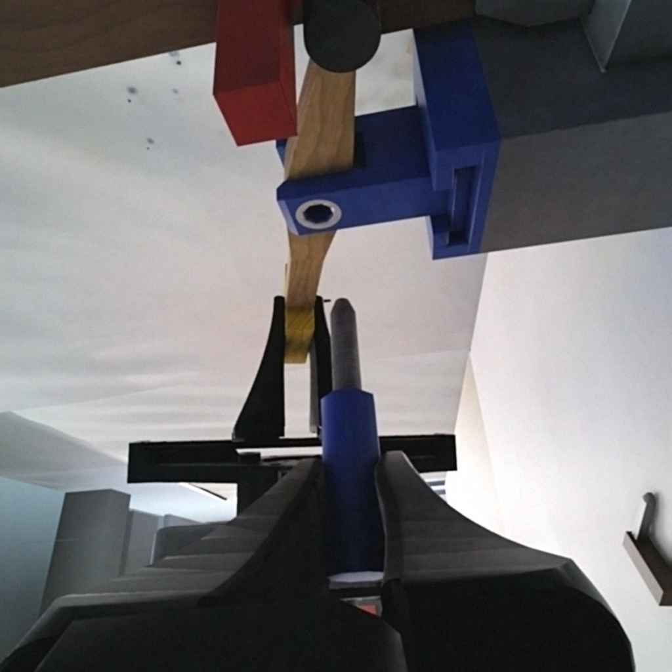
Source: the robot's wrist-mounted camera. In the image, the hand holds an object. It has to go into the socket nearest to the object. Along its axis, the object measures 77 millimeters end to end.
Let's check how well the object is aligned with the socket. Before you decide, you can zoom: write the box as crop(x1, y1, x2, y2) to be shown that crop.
crop(190, 170, 460, 440)
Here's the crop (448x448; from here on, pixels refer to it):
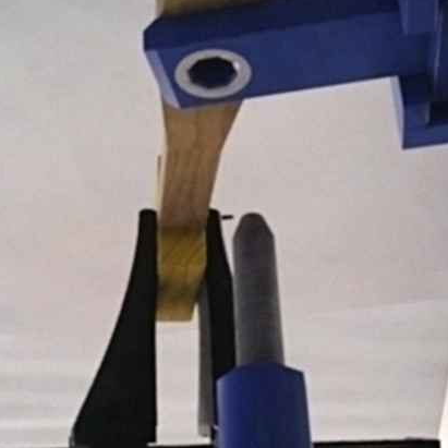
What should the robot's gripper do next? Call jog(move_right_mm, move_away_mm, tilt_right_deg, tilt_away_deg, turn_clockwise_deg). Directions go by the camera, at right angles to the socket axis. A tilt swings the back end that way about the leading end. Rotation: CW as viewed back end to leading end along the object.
jog(-5.3, -3.7, 1, 11, 0)
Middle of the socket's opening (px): x=212, y=74
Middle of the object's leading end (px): x=251, y=218
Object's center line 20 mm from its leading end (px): x=257, y=308
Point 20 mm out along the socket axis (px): x=218, y=160
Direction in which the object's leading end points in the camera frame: [-0.04, -0.82, 0.57]
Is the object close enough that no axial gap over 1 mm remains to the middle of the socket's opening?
No
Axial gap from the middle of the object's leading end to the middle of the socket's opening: 31 mm
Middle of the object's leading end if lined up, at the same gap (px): x=222, y=211
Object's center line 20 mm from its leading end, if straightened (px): x=260, y=318
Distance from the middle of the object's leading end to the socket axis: 6 mm
